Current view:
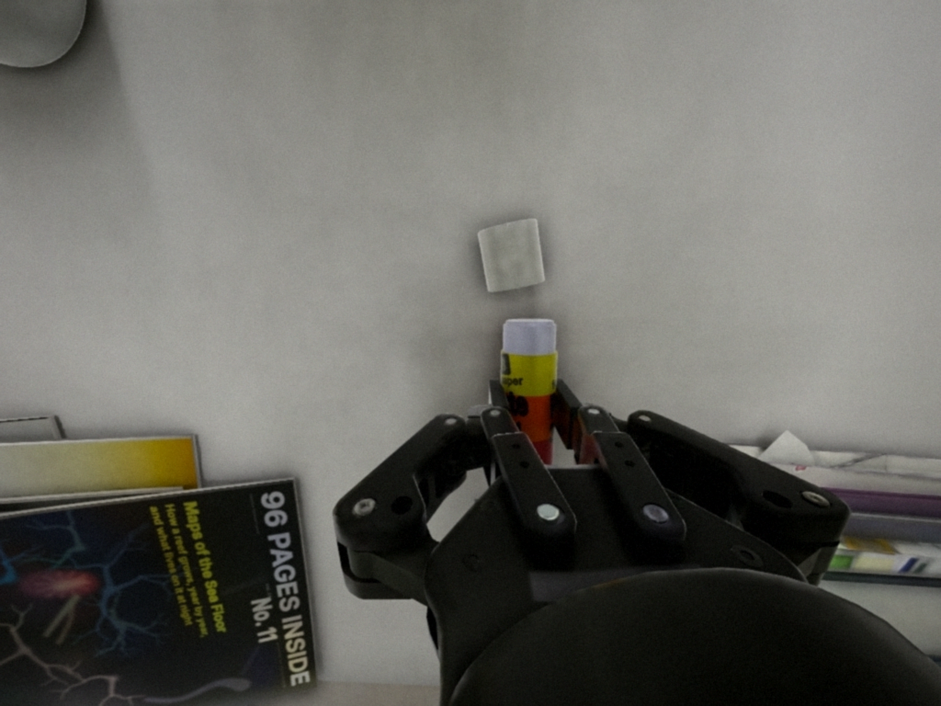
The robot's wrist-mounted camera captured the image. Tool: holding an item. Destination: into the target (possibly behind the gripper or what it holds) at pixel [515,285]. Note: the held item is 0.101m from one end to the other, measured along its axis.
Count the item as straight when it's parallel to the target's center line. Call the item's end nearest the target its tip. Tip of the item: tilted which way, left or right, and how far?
10° to the right
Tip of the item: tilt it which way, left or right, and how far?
10° to the left
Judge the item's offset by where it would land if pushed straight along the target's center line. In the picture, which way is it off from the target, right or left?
right
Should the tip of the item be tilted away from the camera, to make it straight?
No
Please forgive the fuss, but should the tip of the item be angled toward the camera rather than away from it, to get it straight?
Yes
